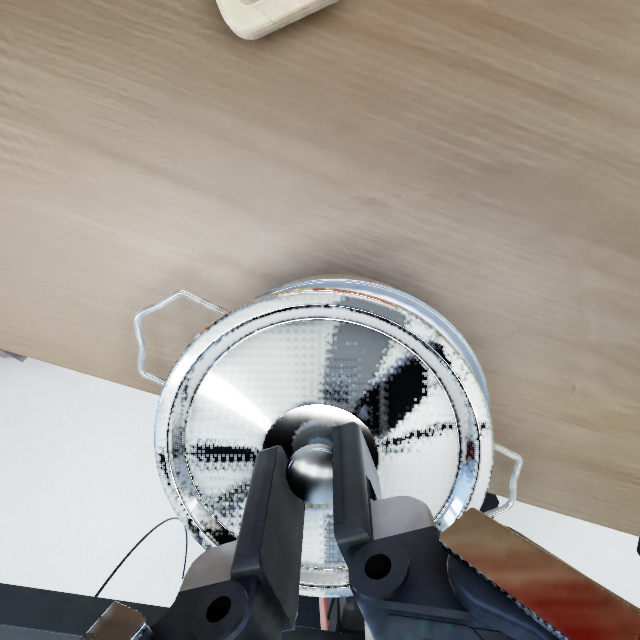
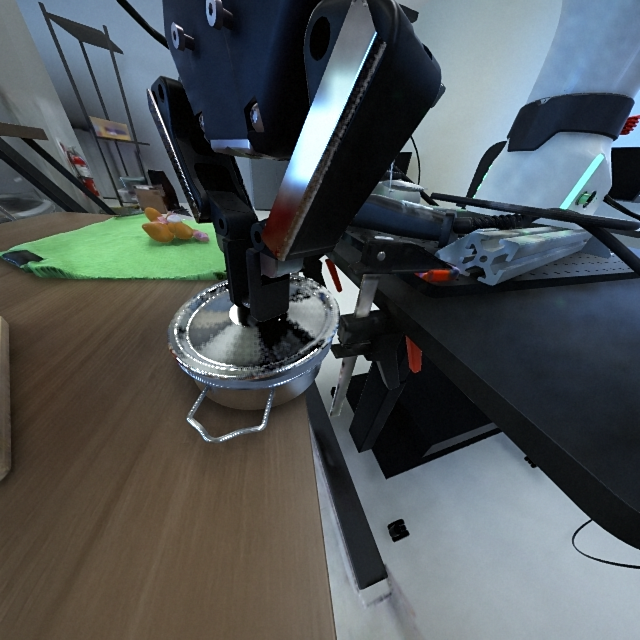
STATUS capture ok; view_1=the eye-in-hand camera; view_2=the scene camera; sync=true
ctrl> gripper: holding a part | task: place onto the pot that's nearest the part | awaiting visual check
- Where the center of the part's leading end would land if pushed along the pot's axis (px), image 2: [261, 329]
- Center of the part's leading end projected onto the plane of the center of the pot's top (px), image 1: [321, 427]
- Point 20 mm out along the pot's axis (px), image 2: [257, 300]
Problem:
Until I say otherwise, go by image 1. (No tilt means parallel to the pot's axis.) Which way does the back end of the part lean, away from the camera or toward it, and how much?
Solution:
Toward the camera, 6 degrees.
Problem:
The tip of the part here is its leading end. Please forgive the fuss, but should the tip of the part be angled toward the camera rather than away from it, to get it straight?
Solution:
Yes
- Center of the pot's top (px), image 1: [334, 427]
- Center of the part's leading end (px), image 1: [320, 450]
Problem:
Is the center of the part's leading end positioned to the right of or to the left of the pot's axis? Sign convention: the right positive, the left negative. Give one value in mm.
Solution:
-4
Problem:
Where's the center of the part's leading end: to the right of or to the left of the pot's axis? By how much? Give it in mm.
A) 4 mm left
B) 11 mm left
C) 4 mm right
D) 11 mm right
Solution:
A
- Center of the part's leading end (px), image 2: [260, 314]
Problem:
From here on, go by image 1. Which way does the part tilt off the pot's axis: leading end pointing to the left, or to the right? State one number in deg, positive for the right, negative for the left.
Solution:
1
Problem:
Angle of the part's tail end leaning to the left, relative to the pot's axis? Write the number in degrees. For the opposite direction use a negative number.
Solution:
1
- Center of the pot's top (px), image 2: [259, 326]
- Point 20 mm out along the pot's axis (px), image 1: [333, 468]
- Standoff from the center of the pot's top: 12 mm
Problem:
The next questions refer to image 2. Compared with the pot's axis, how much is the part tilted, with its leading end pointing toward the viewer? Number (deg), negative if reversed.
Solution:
-3
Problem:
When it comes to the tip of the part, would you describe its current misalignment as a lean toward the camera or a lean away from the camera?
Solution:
Away
